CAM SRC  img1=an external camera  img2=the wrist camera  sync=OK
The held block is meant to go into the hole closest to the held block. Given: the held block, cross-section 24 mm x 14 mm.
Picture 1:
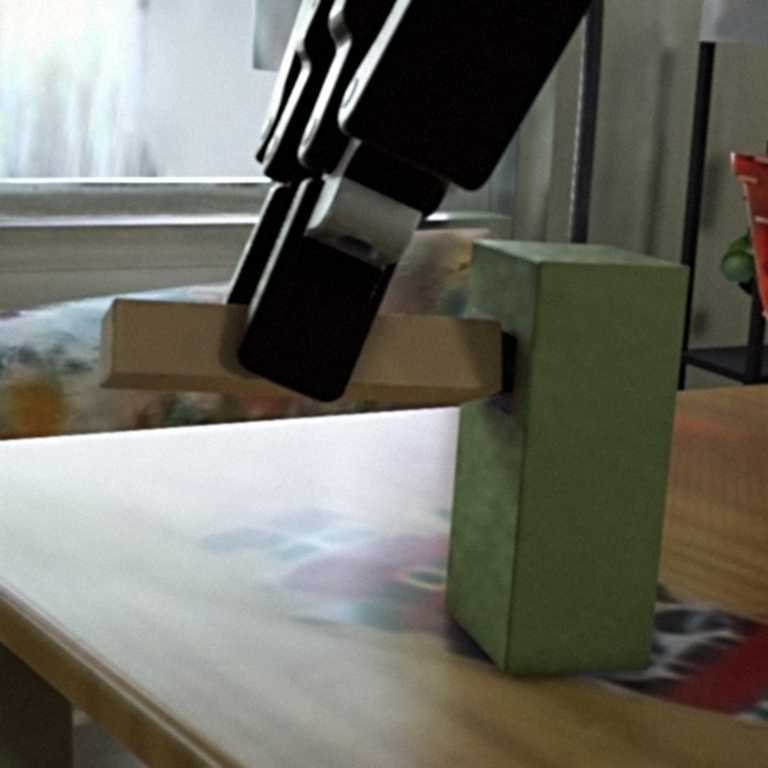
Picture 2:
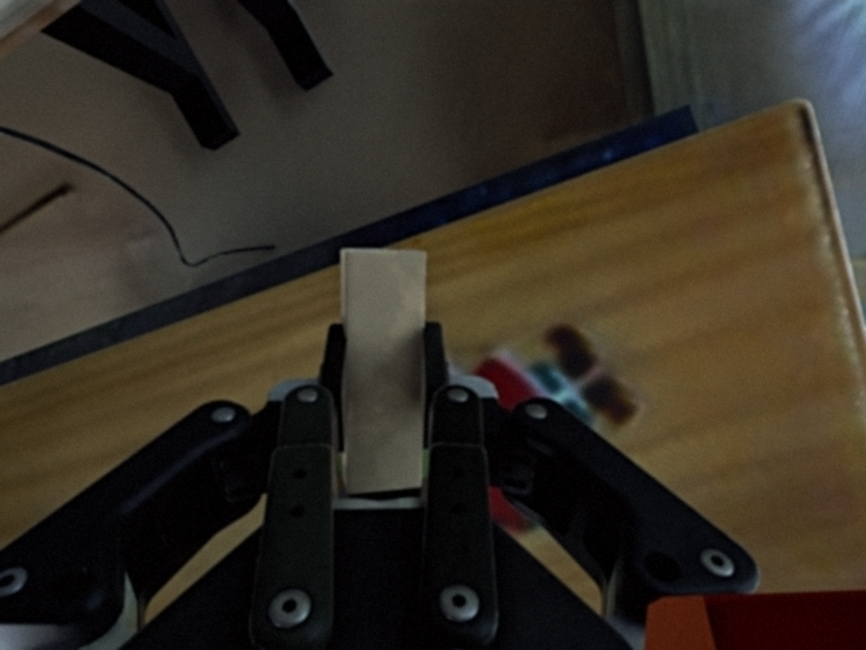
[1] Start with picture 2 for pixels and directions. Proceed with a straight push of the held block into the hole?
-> No. Roll the held block 18 deg clockwise, as seen from its back end. Then slide it straight in.
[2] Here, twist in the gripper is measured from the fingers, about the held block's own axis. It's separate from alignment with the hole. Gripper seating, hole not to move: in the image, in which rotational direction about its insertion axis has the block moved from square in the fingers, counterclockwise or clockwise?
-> Counterclockwise
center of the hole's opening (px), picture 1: (493, 365)
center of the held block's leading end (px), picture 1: (482, 363)
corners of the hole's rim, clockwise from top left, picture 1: (476, 318), (518, 337), (511, 417), (470, 391)
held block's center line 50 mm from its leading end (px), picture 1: (236, 351)
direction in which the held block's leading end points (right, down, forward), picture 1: [0.96, 0.05, 0.26]
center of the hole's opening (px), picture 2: (382, 488)
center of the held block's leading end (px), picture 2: (381, 481)
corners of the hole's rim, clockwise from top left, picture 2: (348, 476), (422, 479), (419, 500), (338, 497)
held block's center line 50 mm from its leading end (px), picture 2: (382, 331)
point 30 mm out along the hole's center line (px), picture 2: (382, 399)
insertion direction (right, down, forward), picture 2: [-0.01, 0.99, 0.14]
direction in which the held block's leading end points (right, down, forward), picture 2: [-0.02, 0.99, 0.17]
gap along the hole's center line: 2.5 mm
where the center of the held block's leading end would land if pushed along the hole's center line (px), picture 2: (381, 488)
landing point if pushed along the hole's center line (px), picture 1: (493, 364)
